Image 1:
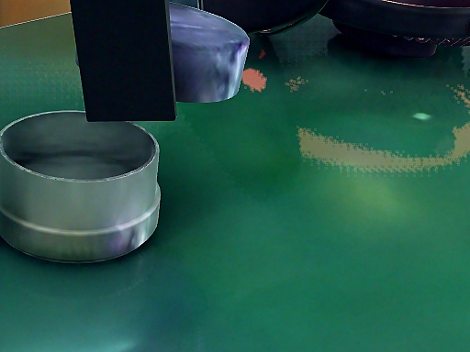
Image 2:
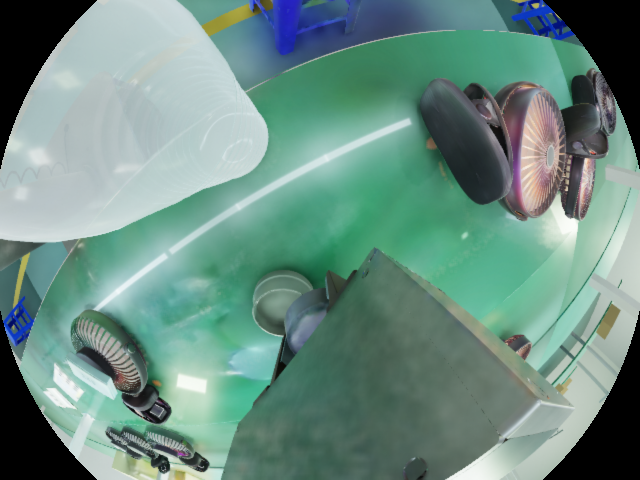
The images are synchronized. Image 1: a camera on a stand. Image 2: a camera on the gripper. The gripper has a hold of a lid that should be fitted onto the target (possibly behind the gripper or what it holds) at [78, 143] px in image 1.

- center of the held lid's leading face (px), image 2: (322, 319)
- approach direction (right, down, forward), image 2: [-0.12, -0.34, 0.93]
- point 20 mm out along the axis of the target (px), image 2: (283, 328)
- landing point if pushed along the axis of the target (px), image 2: (319, 304)

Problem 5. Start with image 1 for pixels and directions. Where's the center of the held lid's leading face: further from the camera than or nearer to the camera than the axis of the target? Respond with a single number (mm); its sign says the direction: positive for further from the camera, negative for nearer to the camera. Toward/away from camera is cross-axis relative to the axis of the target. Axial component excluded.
20.5

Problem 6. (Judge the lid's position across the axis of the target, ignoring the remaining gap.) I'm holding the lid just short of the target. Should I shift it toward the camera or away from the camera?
I should shift it toward the camera.
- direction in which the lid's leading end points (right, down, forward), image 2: [-0.23, -0.31, 0.92]

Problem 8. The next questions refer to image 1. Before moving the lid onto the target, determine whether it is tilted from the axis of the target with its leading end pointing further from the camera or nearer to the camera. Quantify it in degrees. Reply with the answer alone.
nearer, 3.7°

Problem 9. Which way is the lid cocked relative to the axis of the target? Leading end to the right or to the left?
left

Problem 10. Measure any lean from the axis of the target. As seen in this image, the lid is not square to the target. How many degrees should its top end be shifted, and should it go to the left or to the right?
5.5 degrees, to the left
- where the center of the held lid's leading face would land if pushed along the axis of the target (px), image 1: (153, 125)
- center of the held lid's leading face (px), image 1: (158, 71)
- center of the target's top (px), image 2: (283, 314)
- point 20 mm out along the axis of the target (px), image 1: (81, 92)

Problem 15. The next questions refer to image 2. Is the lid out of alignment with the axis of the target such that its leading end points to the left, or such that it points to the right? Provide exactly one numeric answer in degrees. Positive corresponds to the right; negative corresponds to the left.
-6.5
